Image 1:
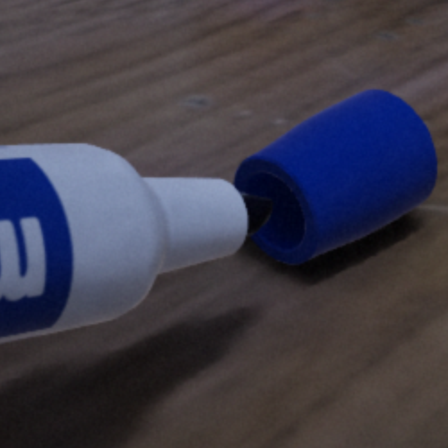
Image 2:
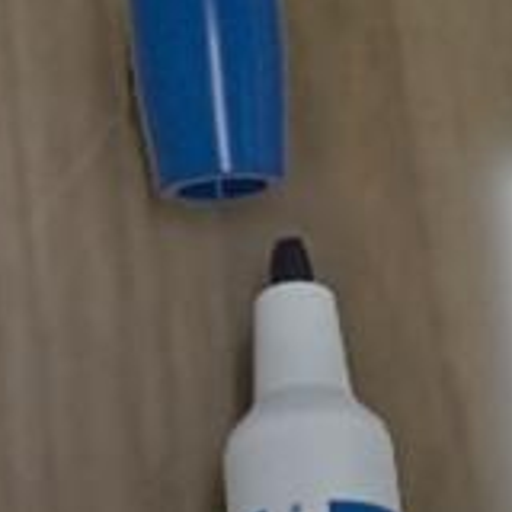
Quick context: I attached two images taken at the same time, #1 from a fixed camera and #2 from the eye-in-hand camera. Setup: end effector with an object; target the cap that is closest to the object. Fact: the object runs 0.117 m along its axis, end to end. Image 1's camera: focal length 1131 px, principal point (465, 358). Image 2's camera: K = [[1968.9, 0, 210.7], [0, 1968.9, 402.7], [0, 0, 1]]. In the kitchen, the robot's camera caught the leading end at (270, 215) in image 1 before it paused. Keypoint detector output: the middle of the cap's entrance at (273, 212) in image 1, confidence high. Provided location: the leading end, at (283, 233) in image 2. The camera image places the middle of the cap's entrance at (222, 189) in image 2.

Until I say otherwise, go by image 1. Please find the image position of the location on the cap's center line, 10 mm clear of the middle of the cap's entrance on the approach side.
(216, 242)

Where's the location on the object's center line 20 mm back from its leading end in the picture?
(140, 231)

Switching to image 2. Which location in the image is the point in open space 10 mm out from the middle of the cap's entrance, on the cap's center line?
(230, 273)

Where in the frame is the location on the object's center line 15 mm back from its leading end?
(293, 353)

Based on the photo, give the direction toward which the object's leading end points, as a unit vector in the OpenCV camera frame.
[-0.06, -0.91, 0.41]

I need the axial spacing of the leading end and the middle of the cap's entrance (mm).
7.0

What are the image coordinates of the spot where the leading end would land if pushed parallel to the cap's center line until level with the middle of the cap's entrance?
(276, 173)

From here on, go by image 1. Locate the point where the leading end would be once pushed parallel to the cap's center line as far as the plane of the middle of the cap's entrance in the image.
(309, 193)

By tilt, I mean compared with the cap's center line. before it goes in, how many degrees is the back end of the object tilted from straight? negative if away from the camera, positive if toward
+11°

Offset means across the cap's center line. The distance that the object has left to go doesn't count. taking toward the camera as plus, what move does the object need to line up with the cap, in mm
-8.3 mm

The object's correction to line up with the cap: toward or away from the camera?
Away

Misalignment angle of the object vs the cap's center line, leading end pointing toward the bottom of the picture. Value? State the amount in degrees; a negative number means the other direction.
14

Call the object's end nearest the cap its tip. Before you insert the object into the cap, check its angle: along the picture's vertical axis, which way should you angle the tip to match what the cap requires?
Up
